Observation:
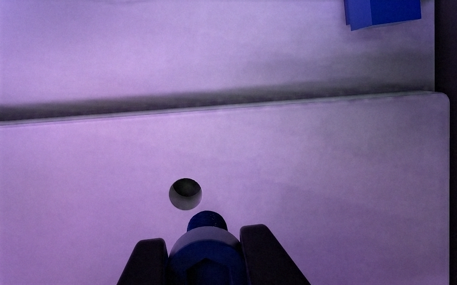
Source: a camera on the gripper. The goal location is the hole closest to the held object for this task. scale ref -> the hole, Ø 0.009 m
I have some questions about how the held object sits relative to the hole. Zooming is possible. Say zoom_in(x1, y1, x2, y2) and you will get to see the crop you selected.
zoom_in(90, 65, 310, 285)
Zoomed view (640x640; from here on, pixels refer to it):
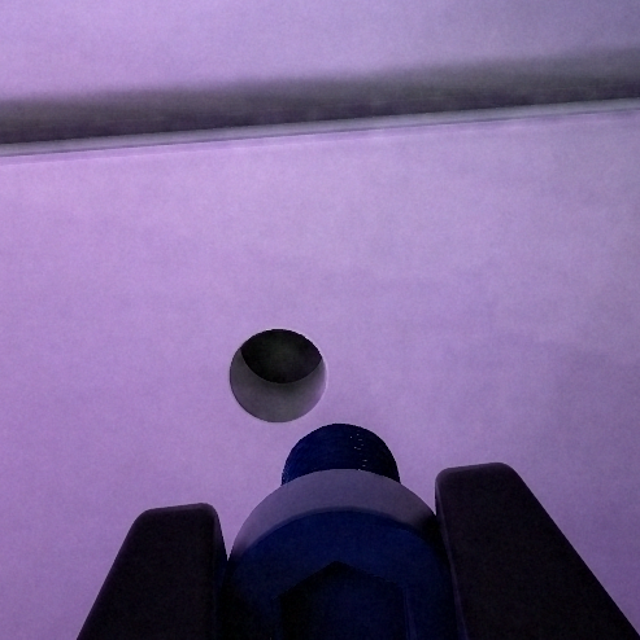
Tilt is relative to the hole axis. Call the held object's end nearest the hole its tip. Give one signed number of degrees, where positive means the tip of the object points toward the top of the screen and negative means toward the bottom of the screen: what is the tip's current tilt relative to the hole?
-4
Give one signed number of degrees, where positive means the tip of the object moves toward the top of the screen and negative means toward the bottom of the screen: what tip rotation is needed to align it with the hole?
4
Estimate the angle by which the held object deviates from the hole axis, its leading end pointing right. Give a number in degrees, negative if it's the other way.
1
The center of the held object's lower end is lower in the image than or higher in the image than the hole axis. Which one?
Higher
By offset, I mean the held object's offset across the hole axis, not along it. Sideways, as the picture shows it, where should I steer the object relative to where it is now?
Further left
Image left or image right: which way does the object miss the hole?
Image right
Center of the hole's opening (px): (278, 376)
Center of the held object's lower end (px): (340, 478)
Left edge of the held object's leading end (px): (281, 479)
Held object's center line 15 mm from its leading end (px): (338, 544)
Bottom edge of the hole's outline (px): (278, 422)
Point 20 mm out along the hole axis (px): (269, 440)
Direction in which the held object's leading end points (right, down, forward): [-0.04, -0.08, 1.00]
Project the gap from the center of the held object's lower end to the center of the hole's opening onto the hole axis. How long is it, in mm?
Can't tell exactly from nearly end-on: probably 26 to 41 mm. A look from the side would settle it.
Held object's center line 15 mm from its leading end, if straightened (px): (343, 561)
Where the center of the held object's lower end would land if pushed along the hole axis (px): (336, 360)
